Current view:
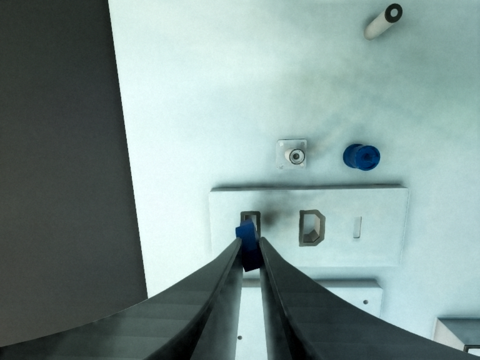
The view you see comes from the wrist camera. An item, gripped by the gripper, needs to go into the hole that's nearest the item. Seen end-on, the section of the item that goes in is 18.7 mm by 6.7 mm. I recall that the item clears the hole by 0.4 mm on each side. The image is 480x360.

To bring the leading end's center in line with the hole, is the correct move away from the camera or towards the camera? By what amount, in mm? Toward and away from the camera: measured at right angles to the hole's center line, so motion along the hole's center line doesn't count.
Away, 2 mm

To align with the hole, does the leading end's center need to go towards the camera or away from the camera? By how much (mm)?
Away, 2 mm

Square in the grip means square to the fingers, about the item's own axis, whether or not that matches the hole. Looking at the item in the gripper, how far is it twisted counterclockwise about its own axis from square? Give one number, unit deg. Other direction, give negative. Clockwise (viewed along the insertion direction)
+19.1

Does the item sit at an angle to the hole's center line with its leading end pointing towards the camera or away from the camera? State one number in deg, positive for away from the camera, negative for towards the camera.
-1.1

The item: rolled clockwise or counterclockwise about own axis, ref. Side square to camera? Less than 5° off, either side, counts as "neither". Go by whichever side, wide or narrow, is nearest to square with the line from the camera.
Counterclockwise

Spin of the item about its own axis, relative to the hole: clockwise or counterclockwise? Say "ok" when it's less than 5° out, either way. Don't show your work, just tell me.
Counterclockwise
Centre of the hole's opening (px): (250, 230)
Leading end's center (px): (251, 234)
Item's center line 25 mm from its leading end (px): (251, 259)
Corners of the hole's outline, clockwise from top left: (244, 215), (256, 214), (257, 244), (245, 244)
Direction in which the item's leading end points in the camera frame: [0.06, -0.22, 0.97]
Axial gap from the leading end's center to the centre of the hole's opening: 9 mm
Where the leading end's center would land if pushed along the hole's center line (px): (251, 227)
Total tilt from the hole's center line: 1.4°
